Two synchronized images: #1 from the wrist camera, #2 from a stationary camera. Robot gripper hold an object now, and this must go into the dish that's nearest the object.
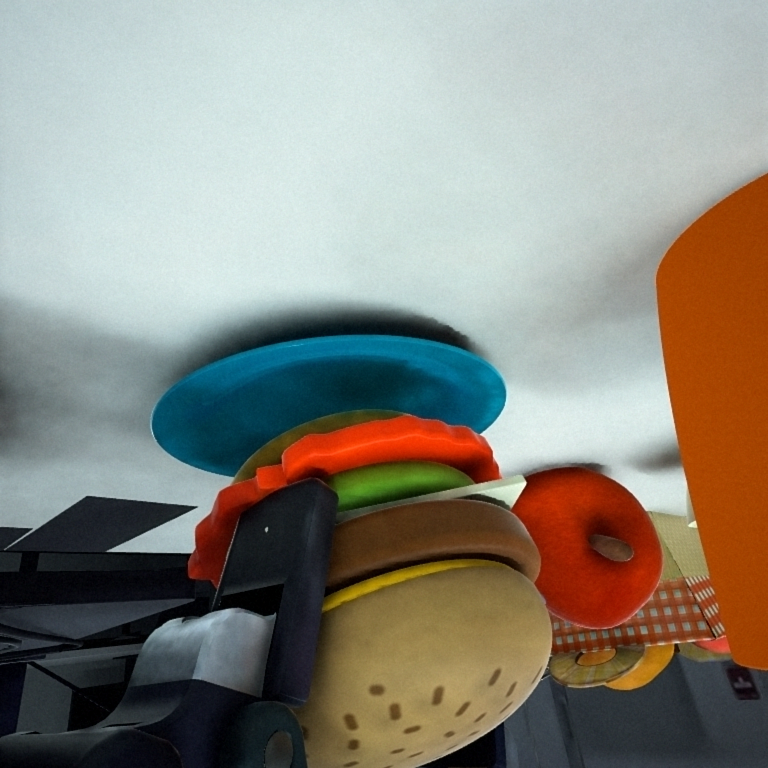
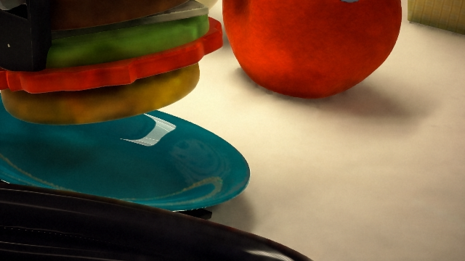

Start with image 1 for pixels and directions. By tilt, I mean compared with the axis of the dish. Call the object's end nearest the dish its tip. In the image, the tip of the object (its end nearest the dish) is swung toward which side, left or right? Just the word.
left
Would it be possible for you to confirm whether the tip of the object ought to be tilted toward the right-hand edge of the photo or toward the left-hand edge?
It ought to be tilted toward the right-hand edge.
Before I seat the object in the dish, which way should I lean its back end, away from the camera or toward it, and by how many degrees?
Away from the camera, by 16.9 degrees.
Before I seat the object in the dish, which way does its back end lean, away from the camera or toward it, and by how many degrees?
Toward the camera, by 16.9 degrees.
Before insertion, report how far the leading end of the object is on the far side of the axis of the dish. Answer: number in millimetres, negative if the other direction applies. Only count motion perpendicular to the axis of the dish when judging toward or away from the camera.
-1
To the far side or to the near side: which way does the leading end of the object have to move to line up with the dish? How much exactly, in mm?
1 mm to the far side
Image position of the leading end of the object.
(340, 479)
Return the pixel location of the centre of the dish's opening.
(337, 430)
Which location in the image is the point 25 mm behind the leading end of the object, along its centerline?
(363, 563)
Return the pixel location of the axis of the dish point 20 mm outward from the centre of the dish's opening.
(343, 497)
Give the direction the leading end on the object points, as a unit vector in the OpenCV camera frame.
[-0.28, -0.69, 0.67]
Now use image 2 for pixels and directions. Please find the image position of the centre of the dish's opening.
(99, 143)
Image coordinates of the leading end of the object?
(103, 98)
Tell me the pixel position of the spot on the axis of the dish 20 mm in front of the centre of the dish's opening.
(109, 84)
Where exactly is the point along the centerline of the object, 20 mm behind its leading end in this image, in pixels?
(93, 37)
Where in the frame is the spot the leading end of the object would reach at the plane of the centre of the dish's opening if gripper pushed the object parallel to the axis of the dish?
(95, 144)
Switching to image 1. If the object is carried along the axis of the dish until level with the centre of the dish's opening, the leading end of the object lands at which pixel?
(335, 428)
